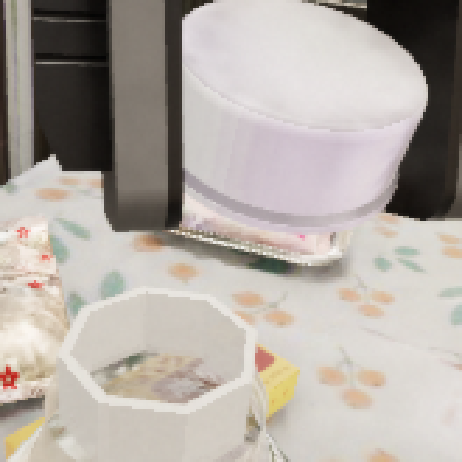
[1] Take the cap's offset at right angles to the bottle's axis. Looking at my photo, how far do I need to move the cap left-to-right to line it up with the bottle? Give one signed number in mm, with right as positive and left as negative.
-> -11.9 mm
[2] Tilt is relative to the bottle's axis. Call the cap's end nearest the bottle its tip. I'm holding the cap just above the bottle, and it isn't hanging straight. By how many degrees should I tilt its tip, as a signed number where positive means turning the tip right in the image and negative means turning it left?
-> 4.1°
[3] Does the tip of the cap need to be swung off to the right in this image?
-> Yes.
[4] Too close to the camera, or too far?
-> Too far.
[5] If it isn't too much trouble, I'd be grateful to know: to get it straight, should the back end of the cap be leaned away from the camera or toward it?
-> Away
